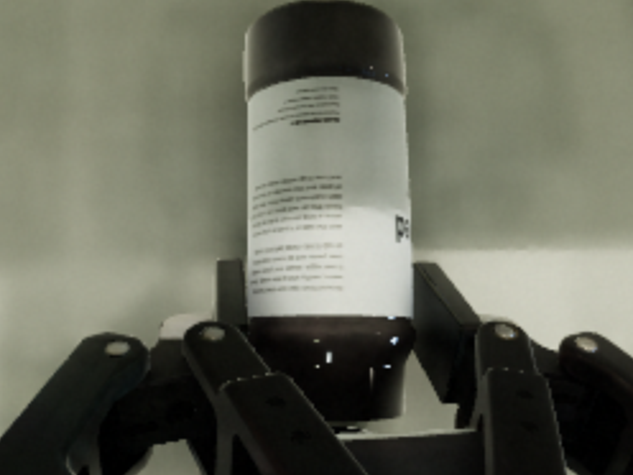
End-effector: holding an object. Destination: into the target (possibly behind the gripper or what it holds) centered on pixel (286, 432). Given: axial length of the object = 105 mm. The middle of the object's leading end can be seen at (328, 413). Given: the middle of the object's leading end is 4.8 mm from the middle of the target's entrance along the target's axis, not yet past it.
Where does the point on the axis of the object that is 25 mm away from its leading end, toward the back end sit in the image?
(329, 316)
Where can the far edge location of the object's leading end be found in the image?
(326, 406)
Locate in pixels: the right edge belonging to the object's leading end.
(403, 413)
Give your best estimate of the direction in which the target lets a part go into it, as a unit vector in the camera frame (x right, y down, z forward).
[-0.01, 0.99, -0.14]
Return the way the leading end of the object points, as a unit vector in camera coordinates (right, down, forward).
[-0.02, 0.99, -0.12]
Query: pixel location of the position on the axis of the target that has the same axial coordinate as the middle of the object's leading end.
(287, 414)
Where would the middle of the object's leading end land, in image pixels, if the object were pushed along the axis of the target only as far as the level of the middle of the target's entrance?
(328, 431)
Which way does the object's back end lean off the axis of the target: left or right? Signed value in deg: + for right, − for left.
0.7
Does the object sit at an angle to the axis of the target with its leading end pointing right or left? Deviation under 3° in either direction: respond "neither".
neither
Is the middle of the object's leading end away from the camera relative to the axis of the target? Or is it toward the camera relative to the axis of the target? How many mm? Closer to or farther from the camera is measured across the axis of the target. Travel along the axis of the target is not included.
Hard to tell from this view: somewhere between 1.0 mm toward and 22.0 mm away. I'd look again from closer, or from another side.
